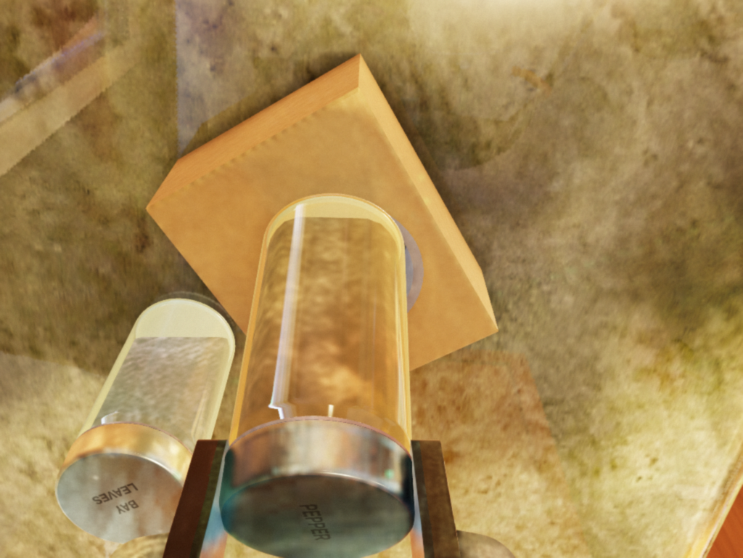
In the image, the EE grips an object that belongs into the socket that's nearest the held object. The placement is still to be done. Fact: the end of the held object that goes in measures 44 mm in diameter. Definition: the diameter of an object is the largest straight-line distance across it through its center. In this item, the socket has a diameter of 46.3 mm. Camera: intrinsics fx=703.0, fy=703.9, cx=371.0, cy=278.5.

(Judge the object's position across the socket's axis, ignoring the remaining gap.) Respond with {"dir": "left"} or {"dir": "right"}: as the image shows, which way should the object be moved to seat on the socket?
{"dir": "right"}
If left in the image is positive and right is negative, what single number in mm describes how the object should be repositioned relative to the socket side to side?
-4.4 mm
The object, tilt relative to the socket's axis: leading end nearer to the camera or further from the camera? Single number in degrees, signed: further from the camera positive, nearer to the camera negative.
-15
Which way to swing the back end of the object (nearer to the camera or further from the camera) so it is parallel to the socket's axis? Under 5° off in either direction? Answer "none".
nearer
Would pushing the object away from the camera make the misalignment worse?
No
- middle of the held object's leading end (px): [334, 243]
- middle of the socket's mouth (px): [345, 274]
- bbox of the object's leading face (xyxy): [266, 190, 401, 290]
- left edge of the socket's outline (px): [277, 269]
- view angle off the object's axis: 43°
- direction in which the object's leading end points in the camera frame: [0.01, -0.71, 0.70]
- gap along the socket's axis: 12.2 mm
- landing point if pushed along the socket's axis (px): [336, 226]
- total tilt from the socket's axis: 15°
